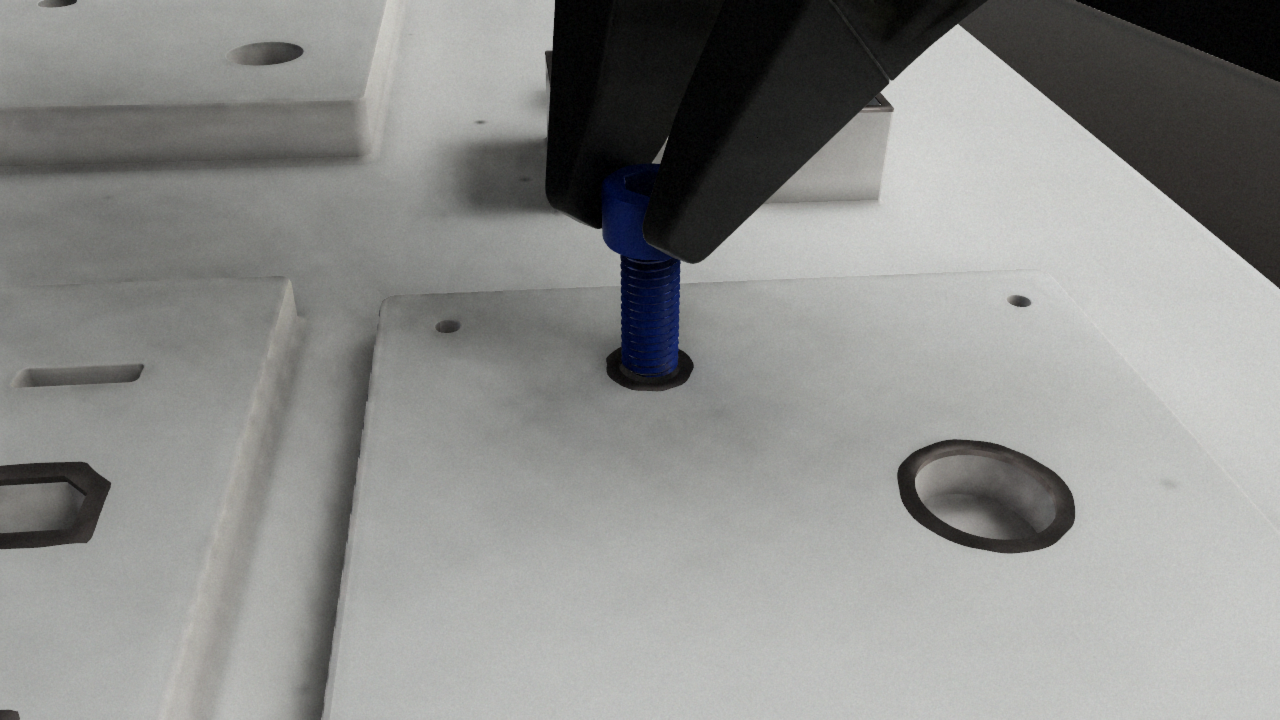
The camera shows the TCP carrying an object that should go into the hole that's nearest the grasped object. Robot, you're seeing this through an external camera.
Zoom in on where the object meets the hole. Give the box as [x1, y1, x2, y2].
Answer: [570, 210, 760, 400]
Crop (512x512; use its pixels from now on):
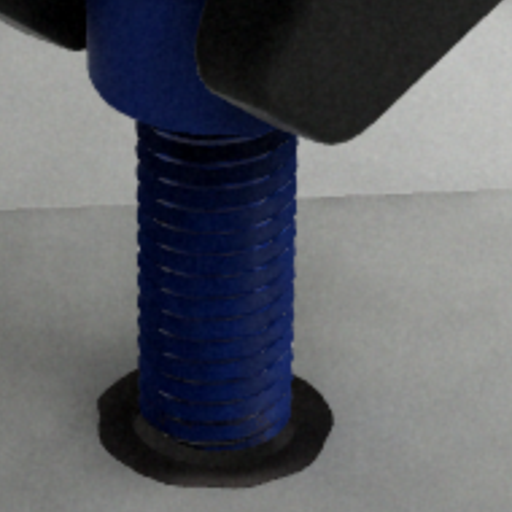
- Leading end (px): [215, 410]
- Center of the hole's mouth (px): [214, 418]
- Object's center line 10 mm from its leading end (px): [216, 251]
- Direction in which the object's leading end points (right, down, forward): [0.00, 0.82, 0.57]
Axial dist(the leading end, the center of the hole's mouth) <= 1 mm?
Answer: Yes
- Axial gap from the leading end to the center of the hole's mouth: 0.3 mm
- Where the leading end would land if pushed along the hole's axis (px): [214, 415]
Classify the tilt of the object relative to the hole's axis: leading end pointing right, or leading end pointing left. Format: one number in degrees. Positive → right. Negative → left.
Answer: 1
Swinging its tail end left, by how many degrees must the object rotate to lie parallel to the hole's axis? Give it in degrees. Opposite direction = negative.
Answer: -1
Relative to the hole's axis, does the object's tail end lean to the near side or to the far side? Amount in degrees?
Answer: Near side, 1°
